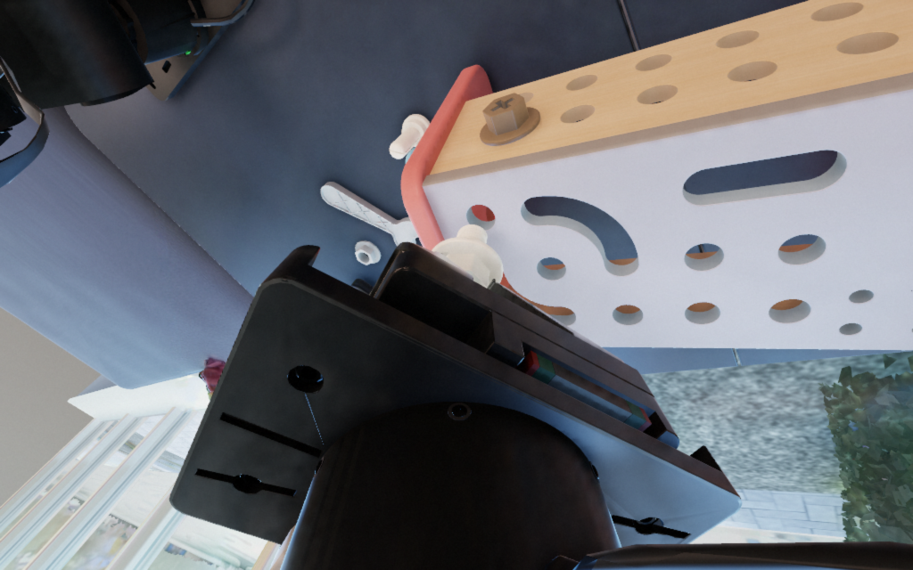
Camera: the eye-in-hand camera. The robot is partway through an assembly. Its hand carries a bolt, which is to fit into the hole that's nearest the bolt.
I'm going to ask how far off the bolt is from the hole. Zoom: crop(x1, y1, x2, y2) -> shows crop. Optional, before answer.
crop(380, 180, 520, 320)
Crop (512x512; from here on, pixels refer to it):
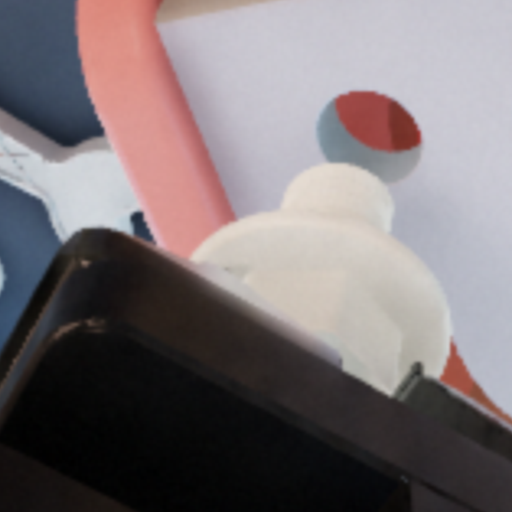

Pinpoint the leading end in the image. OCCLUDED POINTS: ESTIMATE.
[343, 198]

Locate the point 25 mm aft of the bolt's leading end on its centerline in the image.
[316, 321]

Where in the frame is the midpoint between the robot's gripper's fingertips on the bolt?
[293, 365]

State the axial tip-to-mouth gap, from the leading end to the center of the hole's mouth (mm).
18.3 mm

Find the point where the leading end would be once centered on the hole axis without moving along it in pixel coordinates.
[332, 213]

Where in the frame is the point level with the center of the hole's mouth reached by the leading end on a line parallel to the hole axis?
[379, 125]

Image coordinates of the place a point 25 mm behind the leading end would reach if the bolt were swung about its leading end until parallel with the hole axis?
[286, 316]

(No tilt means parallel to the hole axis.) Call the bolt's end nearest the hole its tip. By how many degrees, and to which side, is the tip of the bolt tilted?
8° to the left

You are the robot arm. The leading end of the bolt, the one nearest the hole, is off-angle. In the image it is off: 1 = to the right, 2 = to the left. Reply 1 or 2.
2

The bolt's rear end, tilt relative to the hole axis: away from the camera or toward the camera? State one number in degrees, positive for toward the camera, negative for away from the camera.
3

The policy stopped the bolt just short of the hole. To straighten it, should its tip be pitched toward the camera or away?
Its tip should be pitched toward the camera.

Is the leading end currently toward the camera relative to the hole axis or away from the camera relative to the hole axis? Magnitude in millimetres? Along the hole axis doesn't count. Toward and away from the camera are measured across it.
toward, 3.0 mm
